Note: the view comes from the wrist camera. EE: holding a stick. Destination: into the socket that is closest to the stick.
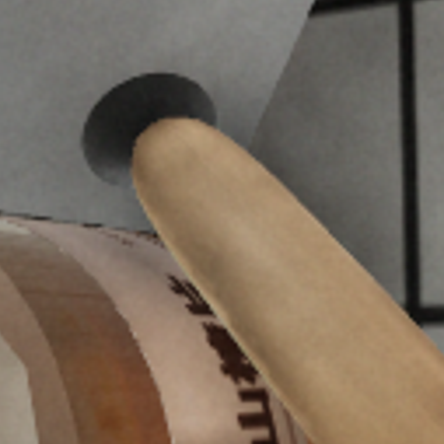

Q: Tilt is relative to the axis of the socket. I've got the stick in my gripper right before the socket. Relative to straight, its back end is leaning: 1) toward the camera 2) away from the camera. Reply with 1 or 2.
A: 2

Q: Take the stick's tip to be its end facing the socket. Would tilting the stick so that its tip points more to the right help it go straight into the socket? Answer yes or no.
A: yes

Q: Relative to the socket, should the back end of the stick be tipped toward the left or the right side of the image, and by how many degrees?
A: Toward the left side, 10.1 degrees

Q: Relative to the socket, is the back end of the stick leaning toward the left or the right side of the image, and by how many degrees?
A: Toward the right side, 10.1 degrees

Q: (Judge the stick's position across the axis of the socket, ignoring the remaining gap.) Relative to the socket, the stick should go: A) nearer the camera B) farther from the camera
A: B

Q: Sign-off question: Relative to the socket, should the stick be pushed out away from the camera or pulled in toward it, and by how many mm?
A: Out away from the camera, 1 mm

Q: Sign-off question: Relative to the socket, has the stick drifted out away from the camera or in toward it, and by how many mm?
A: In toward the camera, 1 mm
